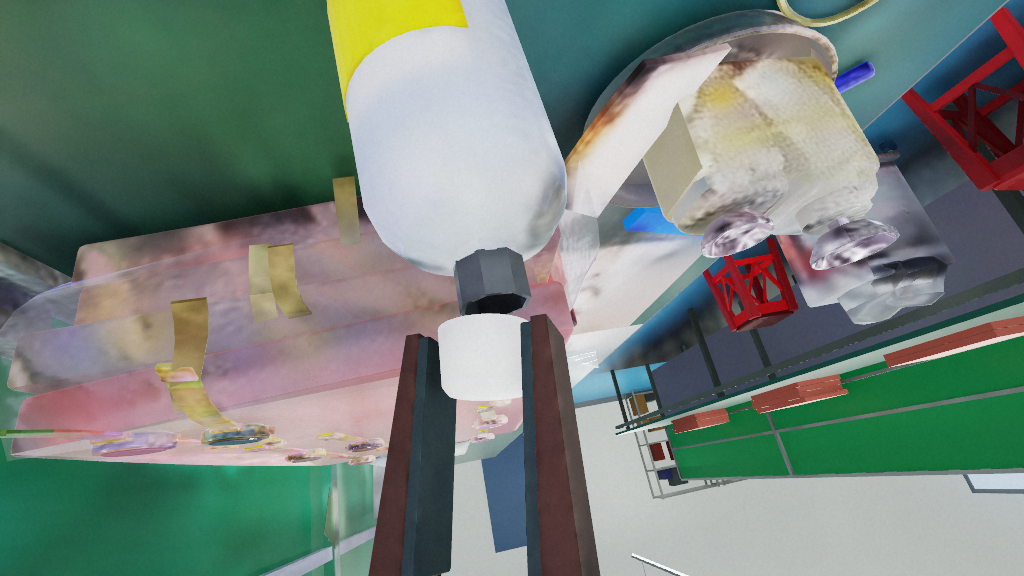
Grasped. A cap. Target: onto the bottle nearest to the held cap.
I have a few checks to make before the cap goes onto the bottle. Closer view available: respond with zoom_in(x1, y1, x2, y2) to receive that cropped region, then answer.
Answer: zoom_in(340, 200, 550, 410)
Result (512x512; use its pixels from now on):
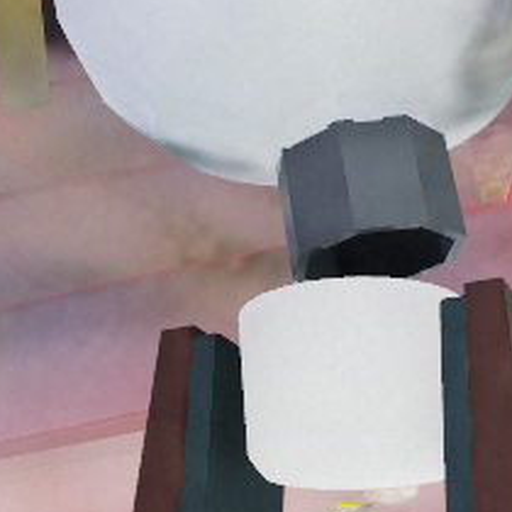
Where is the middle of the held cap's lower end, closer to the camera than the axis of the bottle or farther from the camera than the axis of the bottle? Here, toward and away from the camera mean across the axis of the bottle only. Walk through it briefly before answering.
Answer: Leading end at (354, 316), bottle at (378, 259)
Gap along the axis ≈ 8.5 mm
Pushed straight on, it lands at (343, 252)
Its miss has a component of 13.5 px closer to the camera
Scale that way ≈ 2.75 px/mm
Offset = 13.5 / 2.75 = 4.9 mm
Answer: Closer
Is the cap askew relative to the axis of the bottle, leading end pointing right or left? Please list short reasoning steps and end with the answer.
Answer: Leading end at (354, 316)
10 mm back along its center line: (356, 396)
If it were straight, that would be at (368, 395)
The difference has a component of 11.2 px left
At about 8.41 px/mm, that's 11.2 / 8.41 = 1.3 mm
Its back end leans asin(1.3 / 10) = 7° that way, so its leading end points right
Answer: Right
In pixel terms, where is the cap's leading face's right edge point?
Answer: (468, 309)
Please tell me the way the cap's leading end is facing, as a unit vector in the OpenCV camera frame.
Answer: [-0.05, -0.92, 0.39]
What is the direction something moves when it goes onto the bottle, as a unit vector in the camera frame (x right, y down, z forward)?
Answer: [-0.19, -0.91, 0.38]
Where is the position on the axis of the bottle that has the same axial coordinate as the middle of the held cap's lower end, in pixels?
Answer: (390, 321)
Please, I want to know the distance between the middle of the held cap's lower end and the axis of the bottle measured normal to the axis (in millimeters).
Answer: 6.5
